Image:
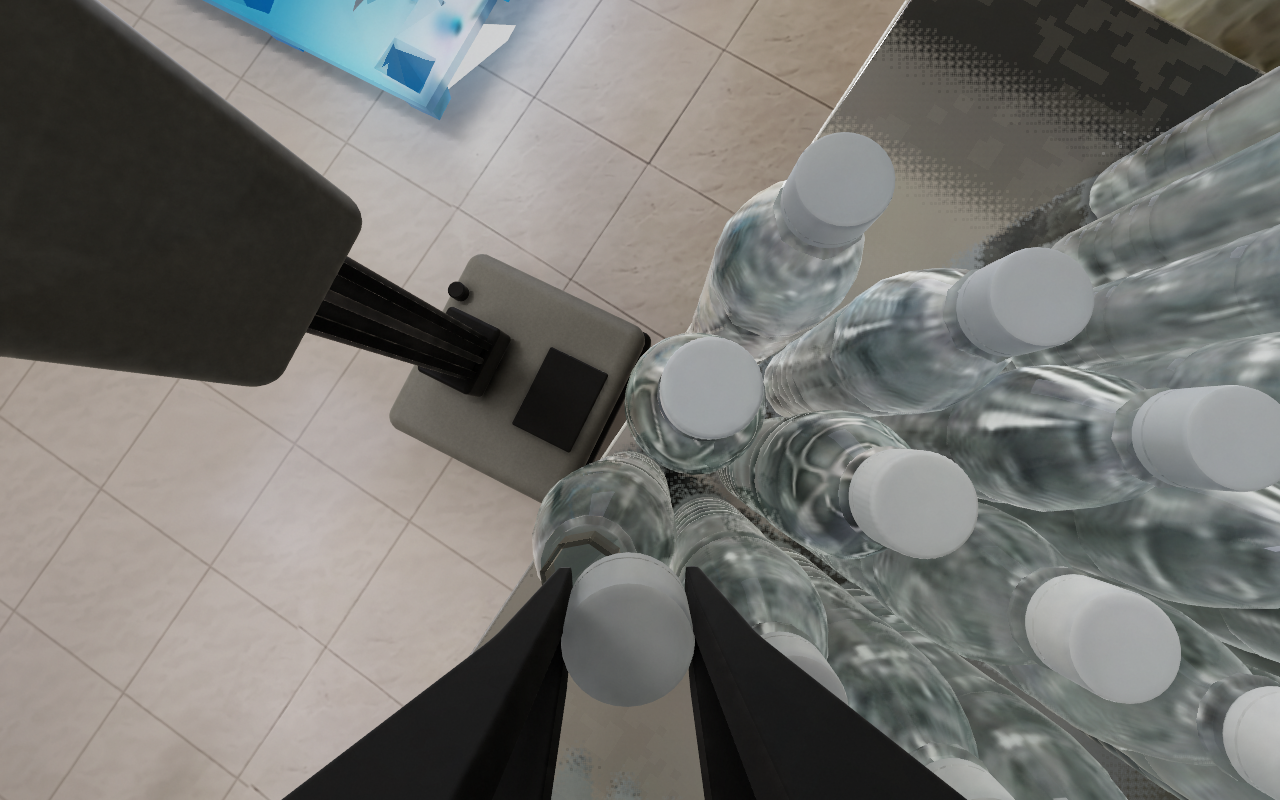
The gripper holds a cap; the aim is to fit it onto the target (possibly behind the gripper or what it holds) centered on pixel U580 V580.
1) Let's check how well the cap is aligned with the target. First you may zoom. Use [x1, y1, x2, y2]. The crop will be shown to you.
[490, 420, 810, 740]
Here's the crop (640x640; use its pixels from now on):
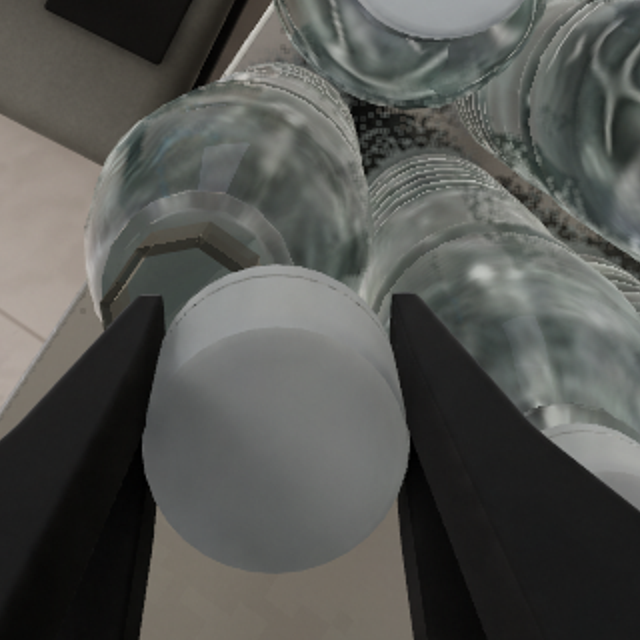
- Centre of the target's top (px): [181, 321]
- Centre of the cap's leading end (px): [276, 377]
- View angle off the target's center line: 19°
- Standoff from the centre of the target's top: 15.4 mm
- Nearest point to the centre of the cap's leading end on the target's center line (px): [160, 362]
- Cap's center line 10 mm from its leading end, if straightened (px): [270, 412]
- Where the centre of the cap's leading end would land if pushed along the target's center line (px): [283, 334]

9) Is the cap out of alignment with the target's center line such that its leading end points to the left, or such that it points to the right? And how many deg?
7° left

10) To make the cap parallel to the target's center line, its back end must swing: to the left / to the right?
Left

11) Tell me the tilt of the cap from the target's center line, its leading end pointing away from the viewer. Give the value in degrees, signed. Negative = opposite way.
-9

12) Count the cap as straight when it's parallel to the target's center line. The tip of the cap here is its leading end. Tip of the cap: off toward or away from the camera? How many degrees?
Toward, 9°
